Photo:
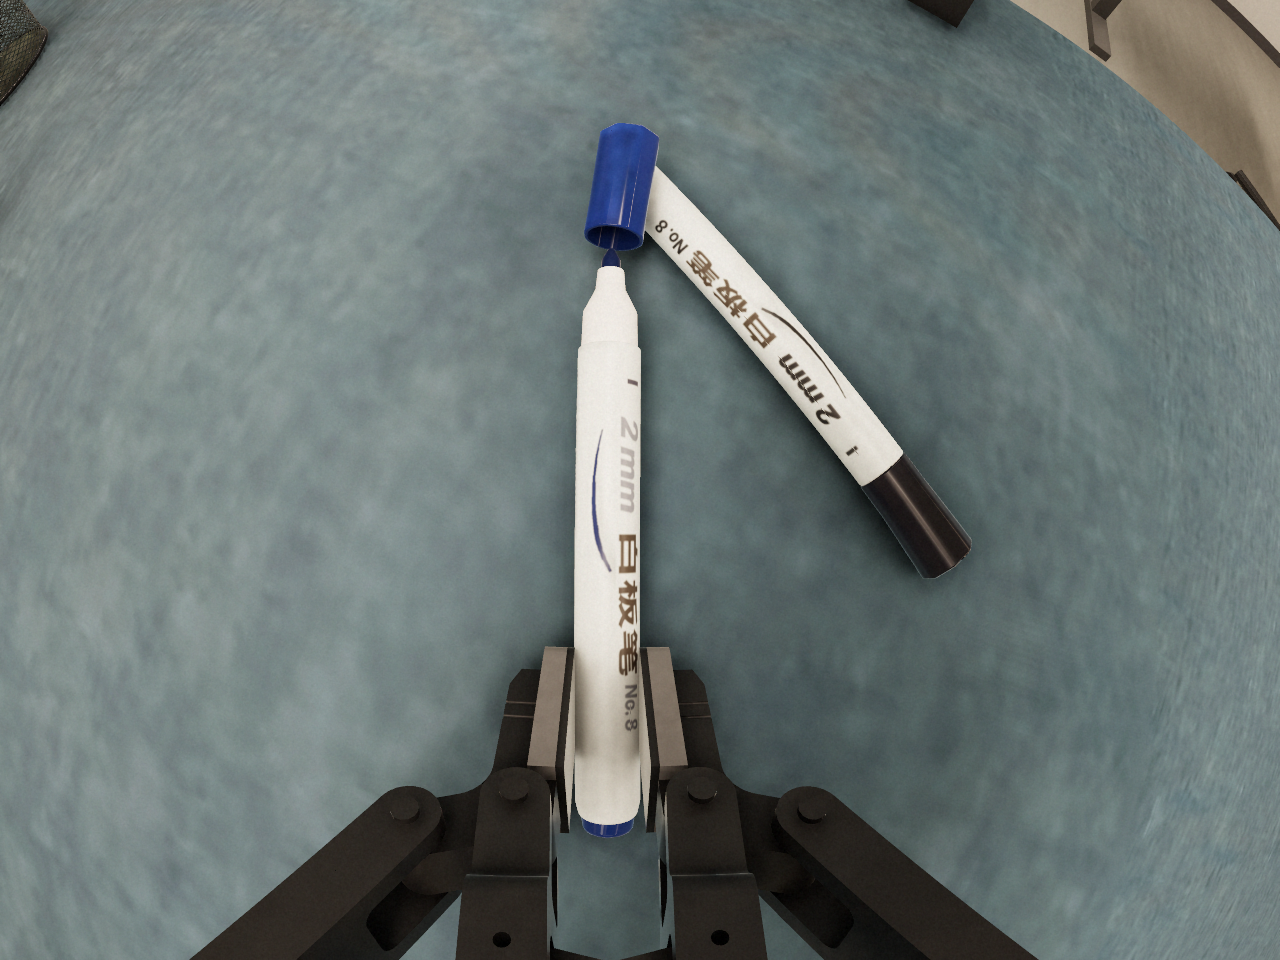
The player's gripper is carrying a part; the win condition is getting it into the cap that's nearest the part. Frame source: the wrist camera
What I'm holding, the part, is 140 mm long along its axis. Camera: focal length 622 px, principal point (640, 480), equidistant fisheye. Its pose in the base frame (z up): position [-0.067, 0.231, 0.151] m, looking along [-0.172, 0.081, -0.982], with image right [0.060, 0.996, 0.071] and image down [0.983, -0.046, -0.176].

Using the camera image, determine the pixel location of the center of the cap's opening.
(613, 238)
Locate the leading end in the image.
(611, 249)
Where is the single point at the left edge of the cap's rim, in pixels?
(587, 234)
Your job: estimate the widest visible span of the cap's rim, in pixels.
53 px
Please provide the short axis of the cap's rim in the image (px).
23 px
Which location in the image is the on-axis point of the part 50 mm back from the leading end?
(608, 451)
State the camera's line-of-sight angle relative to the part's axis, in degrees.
64°
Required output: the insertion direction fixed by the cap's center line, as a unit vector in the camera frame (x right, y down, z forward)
[0.13, -0.99, 0.07]
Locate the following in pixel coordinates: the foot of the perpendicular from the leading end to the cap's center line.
(611, 249)
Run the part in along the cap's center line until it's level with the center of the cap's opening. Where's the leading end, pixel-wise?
(613, 238)
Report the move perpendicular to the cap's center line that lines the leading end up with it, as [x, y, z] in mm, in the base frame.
[0.0, 0.1, 0.2]
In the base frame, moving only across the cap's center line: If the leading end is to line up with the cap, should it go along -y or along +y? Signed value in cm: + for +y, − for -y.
0.0
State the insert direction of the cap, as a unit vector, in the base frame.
[-0.98, 0.18, 0.11]
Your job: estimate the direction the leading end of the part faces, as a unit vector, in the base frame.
[-0.99, 0.06, 0.09]
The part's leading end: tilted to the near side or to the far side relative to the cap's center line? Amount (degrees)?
far side, 1°
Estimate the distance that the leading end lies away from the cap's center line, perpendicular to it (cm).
0.0 cm
